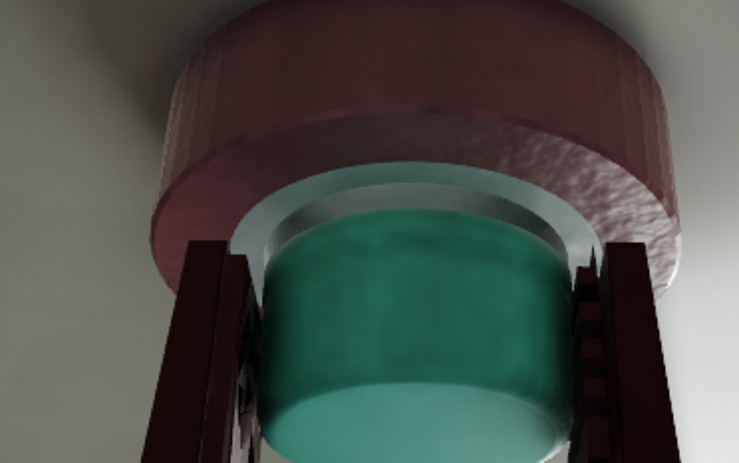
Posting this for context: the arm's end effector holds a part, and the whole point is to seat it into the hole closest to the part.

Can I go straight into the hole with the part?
Not yet. Swing the part's tail end 2° toward the viewer, pivoting on its leading end. Move the part 11.1 mm away from the viewer. Then guide it straight in.

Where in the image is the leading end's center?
[418, 286]

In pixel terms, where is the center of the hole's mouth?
[416, 267]

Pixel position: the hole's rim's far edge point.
[414, 337]

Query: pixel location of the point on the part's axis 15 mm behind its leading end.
[415, 418]

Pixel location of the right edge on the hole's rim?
[567, 270]

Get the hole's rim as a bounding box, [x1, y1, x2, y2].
[263, 182, 567, 336]

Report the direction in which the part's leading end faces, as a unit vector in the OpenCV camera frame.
[0.00, -0.82, 0.57]

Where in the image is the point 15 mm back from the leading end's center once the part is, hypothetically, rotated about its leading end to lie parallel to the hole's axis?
[415, 416]

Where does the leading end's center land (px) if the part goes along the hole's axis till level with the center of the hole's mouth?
[419, 217]

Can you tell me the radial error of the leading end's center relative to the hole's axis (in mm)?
11.1 mm
